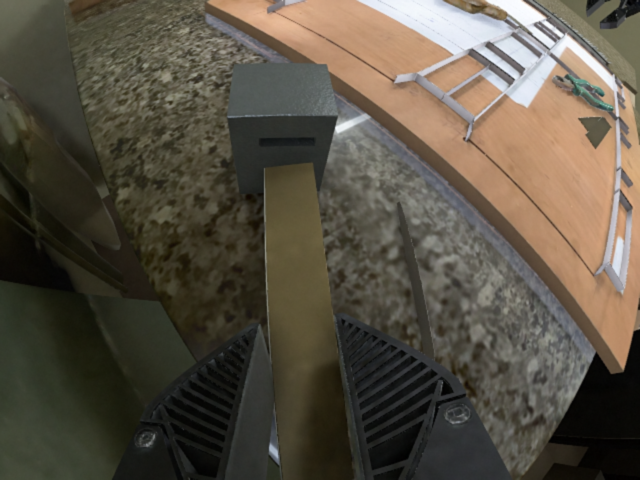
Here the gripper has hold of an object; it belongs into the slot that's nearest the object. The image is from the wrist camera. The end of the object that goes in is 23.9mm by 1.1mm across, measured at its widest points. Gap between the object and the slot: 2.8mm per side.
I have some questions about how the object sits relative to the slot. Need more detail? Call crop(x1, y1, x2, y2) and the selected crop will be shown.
crop(190, 20, 470, 300)
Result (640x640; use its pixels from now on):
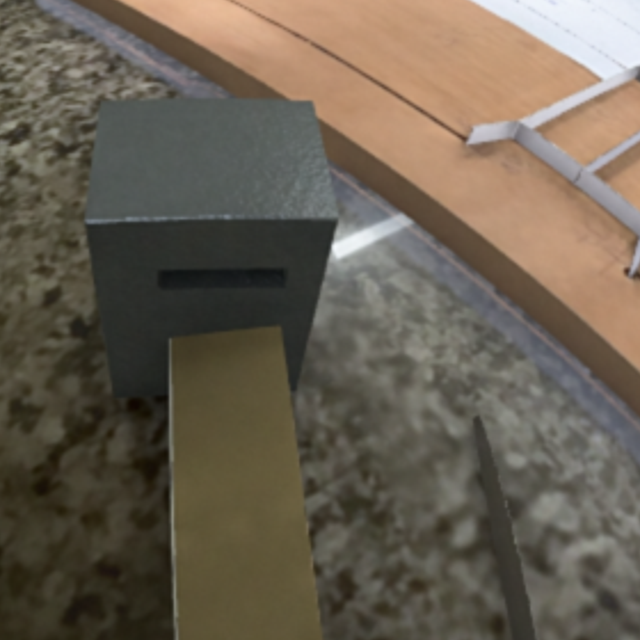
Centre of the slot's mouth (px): (222, 278)
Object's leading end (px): (225, 332)
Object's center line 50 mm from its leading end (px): (239, 542)
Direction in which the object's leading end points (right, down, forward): [-0.11, -0.86, 0.50]
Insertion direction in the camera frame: [-0.11, -0.92, 0.38]
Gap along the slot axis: 1.51 cm
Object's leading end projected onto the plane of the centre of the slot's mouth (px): (221, 279)
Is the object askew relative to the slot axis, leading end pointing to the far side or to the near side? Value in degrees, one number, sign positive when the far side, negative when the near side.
7.6
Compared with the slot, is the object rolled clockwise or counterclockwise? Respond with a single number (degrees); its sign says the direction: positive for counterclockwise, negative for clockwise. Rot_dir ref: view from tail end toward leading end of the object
8.1
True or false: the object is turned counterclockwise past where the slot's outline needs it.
True
